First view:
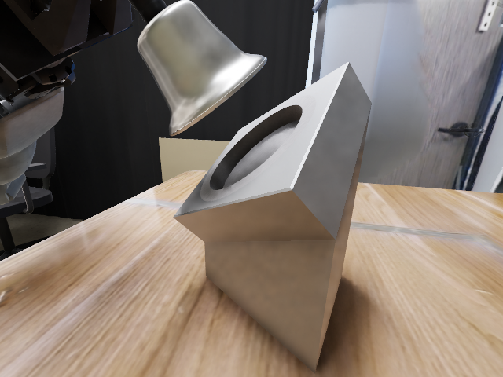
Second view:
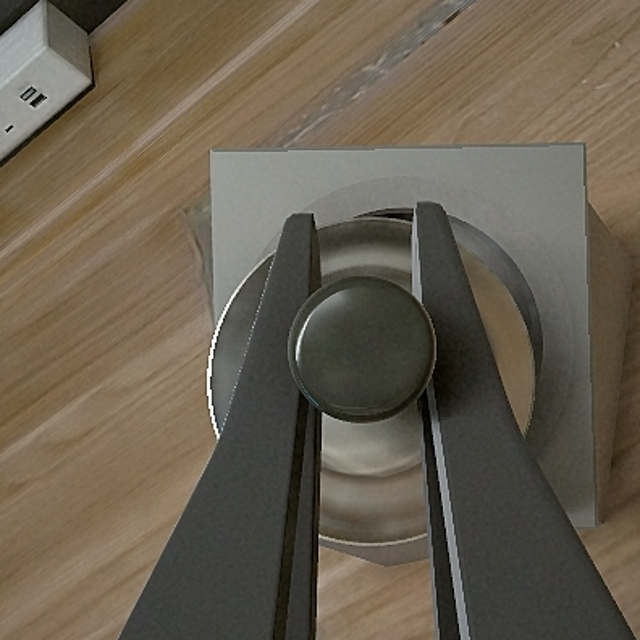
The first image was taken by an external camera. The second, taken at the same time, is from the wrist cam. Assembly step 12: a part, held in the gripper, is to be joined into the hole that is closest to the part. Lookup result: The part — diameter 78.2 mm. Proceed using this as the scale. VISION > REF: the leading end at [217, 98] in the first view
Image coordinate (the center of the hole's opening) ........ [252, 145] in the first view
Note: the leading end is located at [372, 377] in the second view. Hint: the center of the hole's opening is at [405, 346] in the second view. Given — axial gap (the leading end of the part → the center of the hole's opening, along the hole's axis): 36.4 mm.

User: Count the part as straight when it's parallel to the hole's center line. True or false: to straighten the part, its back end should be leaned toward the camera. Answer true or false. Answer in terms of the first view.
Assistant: false
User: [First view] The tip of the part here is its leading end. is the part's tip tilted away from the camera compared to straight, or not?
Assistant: yes
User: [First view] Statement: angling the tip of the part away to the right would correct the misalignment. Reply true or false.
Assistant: true
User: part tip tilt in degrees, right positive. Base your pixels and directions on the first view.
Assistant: -5
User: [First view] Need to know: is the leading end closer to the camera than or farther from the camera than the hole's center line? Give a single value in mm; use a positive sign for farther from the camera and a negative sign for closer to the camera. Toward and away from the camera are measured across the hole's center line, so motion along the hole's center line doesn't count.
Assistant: 11.1
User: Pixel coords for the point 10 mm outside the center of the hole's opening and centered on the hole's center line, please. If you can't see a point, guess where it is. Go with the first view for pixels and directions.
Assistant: [242, 134]
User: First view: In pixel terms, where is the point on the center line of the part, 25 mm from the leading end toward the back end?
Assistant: [191, 62]
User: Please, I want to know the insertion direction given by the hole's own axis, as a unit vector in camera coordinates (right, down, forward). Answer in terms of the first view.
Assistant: [0.64, 0.66, 0.39]
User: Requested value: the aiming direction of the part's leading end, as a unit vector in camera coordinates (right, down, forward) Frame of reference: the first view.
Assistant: [0.56, 0.69, 0.45]
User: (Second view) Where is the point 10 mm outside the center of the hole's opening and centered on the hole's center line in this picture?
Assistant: [407, 348]
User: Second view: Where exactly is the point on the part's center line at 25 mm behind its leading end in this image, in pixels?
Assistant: [371, 375]
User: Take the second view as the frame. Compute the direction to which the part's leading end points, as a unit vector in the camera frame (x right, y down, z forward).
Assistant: [-0.03, 0.12, 0.99]
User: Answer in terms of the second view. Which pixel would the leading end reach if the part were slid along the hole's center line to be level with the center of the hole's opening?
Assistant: [370, 367]
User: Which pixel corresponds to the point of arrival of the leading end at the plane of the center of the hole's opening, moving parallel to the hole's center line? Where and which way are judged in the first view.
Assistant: [252, 139]
